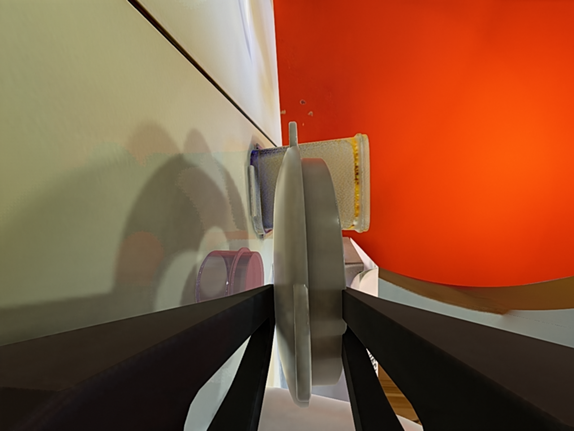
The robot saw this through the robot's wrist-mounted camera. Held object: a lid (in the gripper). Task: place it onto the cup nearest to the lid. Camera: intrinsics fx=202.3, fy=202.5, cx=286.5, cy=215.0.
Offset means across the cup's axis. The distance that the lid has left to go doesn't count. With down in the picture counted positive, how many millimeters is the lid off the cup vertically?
-14.4 mm

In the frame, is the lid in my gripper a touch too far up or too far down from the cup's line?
up

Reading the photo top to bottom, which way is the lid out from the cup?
Toward the top

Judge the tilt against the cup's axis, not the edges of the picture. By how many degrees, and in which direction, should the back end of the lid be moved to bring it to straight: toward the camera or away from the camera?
7°, toward the camera

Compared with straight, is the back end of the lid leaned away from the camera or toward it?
Away from the camera

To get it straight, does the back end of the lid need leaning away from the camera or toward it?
Toward the camera
